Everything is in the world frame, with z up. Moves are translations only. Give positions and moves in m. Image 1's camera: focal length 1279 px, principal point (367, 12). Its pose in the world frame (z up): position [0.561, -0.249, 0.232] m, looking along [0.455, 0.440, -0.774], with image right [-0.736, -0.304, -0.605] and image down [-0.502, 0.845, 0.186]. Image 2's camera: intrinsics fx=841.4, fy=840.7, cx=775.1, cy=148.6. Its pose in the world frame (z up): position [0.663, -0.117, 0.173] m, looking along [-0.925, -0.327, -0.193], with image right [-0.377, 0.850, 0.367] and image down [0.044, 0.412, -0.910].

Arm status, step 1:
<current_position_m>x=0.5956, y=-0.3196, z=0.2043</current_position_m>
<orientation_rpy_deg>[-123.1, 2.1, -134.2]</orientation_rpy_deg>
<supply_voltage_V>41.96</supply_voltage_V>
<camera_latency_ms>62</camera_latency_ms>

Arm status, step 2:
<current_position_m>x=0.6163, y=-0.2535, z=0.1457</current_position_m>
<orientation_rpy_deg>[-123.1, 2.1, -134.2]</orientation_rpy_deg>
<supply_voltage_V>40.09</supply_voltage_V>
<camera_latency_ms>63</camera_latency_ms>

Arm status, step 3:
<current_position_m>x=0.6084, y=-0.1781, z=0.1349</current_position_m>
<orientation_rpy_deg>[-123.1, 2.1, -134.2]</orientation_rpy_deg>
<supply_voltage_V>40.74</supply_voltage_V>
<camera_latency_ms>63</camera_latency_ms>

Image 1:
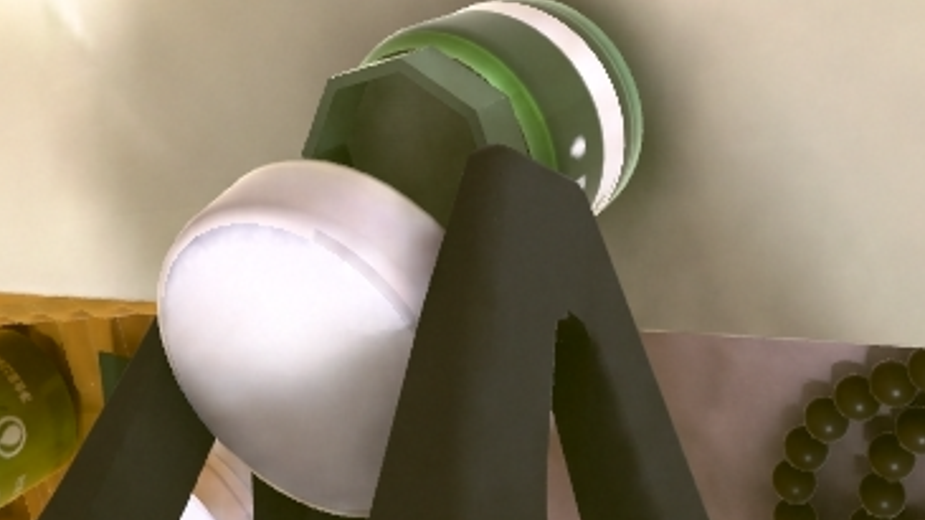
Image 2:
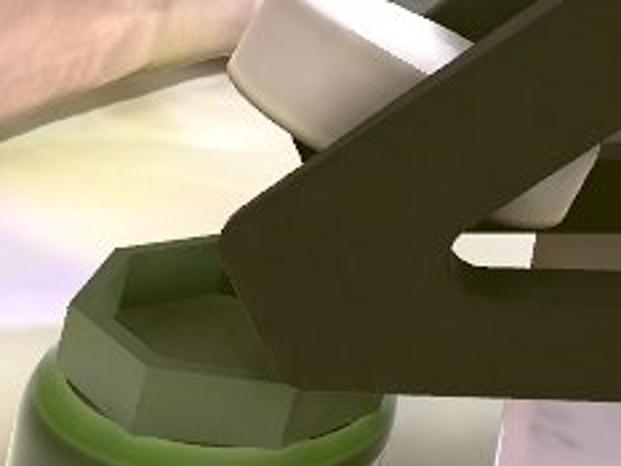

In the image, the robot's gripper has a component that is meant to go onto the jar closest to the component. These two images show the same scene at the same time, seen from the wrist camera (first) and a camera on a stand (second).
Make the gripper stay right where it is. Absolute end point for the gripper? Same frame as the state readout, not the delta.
x=0.6084, y=-0.1781, z=0.1349
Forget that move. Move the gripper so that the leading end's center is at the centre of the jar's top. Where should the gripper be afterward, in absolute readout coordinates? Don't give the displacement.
x=0.6169, y=-0.1815, z=0.1180
